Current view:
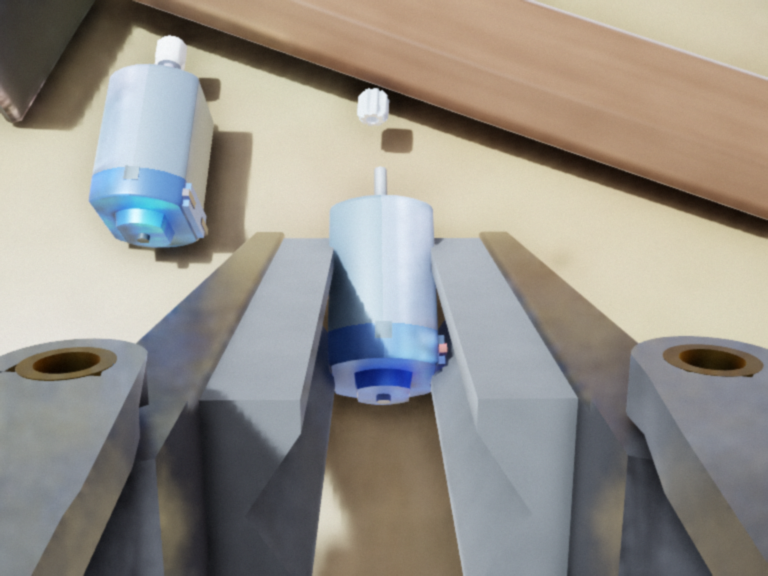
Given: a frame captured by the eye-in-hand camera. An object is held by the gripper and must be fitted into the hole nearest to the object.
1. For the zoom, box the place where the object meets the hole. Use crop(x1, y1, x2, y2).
crop(170, 70, 570, 470)
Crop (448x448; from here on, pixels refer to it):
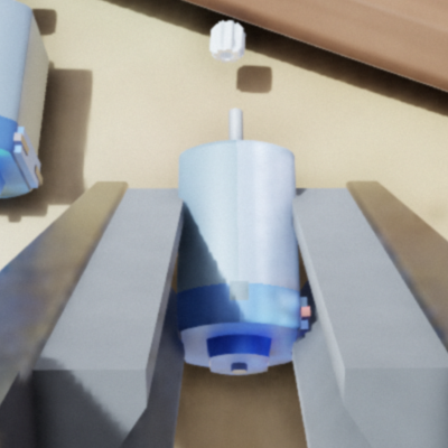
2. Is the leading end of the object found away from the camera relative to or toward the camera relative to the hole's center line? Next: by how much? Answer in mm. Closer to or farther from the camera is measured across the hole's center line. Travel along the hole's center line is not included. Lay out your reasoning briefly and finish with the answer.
Leading end at [235, 110], hole at [226, 55]
Gap along the axis ≈ 14.2 mm
Pushed straight in, it lands at [240, 23]
Its miss has a component of 33.8 px toward the camera
Scale that way ≈ 3.88 px/mm
Offset = 33.8 / 3.88 = 8.7 mm
Answer: toward, 8.7 mm
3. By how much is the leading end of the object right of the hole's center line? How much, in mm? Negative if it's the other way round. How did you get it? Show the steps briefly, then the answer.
Leading end at [235, 110], hole at [226, 55]
Gap along the axis ≈ 14.2 mm
Pushed straight in, it lands at [240, 23]
Its miss has a component of 12.2 px right
Scale that way ≈ 6.83 px/mm
Offset = 12.2 / 6.83 = 1.8 mm
Answer: 1.8
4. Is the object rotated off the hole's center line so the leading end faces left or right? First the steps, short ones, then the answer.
Leading end at [235, 110]
30 mm back along its center line: [238, 319]
If it were straight, that would be at [222, 321]
The difference has a component of 15.3 px right
At about 8.04 px/mm, that's 15.3 / 8.04 = 1.9 mm
Its back end leans asin(1.9 / 30) = 4° that way, so its leading end points left
Answer: left
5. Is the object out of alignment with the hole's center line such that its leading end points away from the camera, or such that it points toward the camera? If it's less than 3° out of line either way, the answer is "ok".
ok
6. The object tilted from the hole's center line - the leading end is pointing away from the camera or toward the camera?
away
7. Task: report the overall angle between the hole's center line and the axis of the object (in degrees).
4°
